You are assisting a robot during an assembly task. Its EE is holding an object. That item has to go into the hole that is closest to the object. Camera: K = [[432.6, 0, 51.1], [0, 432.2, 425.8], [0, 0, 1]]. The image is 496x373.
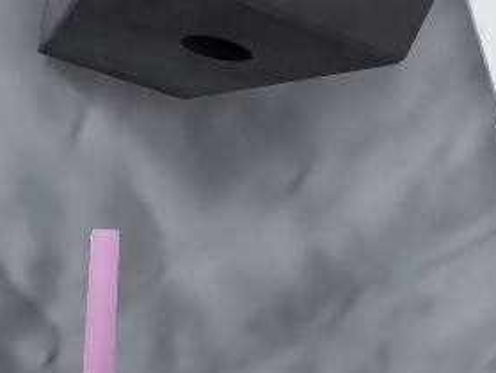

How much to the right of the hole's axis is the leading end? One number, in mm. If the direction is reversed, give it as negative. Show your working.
Leading end at [105, 229], hole at [216, 49]
Gap along the axis ≈ 29.8 mm
Pushed straight in, it lands at [158, 30]
Its miss has a component of 60.1 px left
Scale that way ≈ 6.24 px/mm
Offset = 60.1 / 6.24 = 9.6 mm
Answer: -9.6
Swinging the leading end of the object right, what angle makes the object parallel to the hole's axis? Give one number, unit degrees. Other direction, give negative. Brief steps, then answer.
Leading end at [105, 229]
20 mm back along its center line: [100, 332]
If it were straight, that would be at [79, 326]
The difference has a component of 22.0 px right
At about 4.63 px/mm, that's 22.0 / 4.63 = 4.8 mm
Its tail end leans asin(4.8 / 20) = 14° that way, so its leading end points left
Answer: 14
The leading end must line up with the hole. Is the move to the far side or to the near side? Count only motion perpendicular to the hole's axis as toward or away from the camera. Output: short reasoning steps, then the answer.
Leading end at [105, 229], hole at [216, 49]
Gap along the axis ≈ 29.8 mm
Pushed straight in, it lands at [158, 30]
Its miss has a component of 3.9 px to the near side
Scale that way ≈ 1.79 px/mm
Offset = 3.9 / 1.79 = 2.2 mm
Answer: far side
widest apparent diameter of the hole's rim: 74 px
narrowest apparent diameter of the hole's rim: 21 px
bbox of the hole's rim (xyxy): [180, 35, 252, 61]
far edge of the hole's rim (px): [211, 58]
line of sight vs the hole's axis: 78 degrees
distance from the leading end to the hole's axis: 9.9 mm
